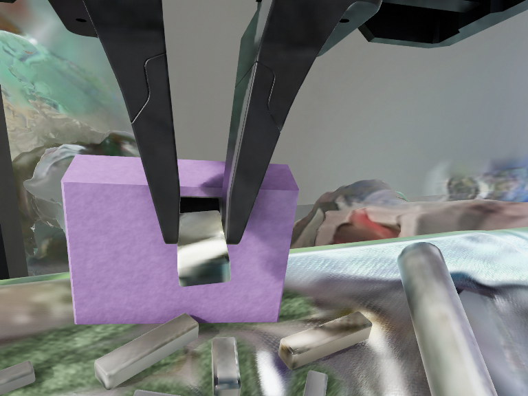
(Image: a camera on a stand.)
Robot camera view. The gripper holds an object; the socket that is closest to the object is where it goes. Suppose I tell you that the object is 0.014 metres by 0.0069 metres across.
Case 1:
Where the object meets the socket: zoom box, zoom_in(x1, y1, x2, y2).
zoom_in(90, 150, 260, 320)
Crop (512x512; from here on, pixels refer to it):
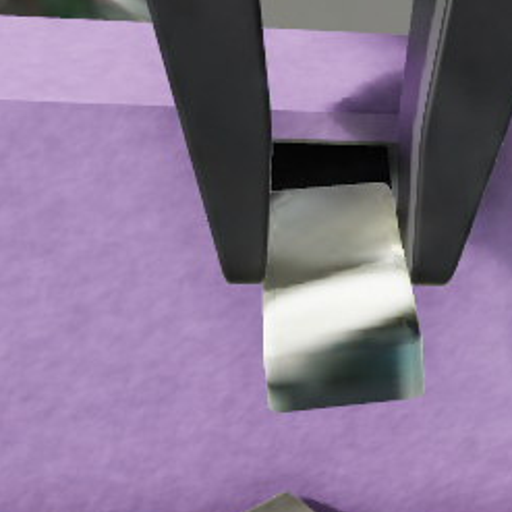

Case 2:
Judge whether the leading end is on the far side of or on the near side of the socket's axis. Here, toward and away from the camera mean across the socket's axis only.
Near side

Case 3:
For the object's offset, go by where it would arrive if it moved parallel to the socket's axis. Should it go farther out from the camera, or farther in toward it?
Farther out from the camera, 1.5 mm.

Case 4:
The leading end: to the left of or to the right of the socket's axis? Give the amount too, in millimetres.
Right, 0.3 mm

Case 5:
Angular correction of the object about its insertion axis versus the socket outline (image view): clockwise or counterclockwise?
clockwise

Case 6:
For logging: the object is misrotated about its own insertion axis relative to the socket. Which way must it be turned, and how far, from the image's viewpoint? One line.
clockwise 6.3 degrees

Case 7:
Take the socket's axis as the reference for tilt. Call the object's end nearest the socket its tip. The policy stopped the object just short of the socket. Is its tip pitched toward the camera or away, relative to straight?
Its tip is pitched away from the camera.

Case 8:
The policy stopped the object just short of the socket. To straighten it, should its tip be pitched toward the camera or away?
Its tip should be pitched toward the camera.

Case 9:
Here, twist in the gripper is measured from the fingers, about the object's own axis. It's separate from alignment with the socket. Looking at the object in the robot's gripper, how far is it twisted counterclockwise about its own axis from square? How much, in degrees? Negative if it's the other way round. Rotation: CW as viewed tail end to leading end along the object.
7.0

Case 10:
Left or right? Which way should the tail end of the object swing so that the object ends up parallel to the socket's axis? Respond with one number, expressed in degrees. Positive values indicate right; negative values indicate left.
-2.0
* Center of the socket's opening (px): (324, 182)
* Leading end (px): (328, 211)
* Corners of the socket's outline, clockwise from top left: (249, 141), (401, 146), (395, 222), (247, 218)
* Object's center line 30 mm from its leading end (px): (343, 354)
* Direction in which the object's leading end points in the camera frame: [-0.17, -0.39, 0.91]
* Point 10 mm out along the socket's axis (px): (325, 226)
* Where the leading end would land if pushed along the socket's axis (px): (327, 171)
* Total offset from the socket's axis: 1.5 mm
